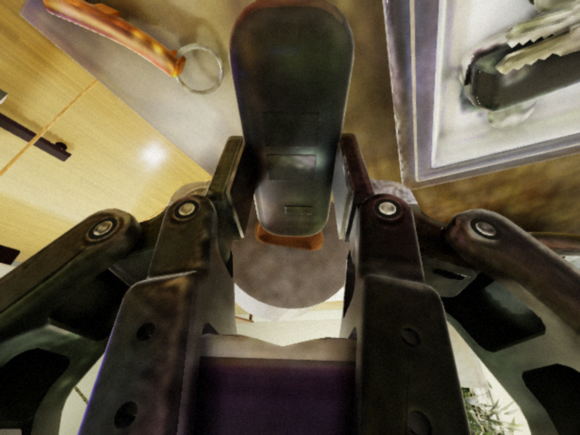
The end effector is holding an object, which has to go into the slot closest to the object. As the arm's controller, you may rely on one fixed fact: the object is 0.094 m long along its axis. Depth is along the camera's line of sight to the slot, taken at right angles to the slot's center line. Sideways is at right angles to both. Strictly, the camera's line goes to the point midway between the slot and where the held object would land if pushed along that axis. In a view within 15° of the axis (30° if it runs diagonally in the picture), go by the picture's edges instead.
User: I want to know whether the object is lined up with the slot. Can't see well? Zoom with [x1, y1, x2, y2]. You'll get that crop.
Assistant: [180, 0, 520, 340]
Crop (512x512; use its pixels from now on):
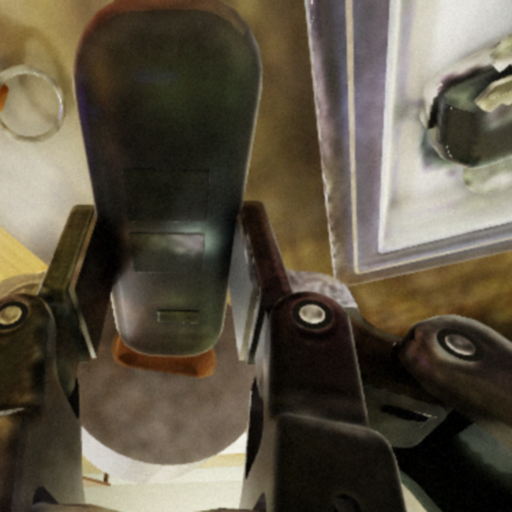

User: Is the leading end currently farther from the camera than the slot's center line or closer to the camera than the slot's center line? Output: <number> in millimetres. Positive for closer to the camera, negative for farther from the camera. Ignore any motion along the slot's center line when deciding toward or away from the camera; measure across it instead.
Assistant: 2

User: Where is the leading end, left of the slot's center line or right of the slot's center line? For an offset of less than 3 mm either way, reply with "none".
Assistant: none

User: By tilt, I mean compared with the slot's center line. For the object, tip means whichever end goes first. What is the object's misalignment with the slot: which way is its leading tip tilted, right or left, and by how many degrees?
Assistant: Right, 16 degrees

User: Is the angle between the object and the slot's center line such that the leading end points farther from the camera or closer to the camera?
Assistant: Closer

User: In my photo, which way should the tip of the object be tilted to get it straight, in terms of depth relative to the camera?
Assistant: Away from the camera

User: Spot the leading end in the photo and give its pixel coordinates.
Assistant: (169, 348)

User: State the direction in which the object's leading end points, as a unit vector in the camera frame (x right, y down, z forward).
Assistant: [0.02, 0.67, 0.74]

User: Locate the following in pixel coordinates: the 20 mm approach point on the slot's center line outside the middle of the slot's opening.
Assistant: (177, 326)

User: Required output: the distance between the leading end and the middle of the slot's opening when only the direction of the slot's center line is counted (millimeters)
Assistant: 8 mm
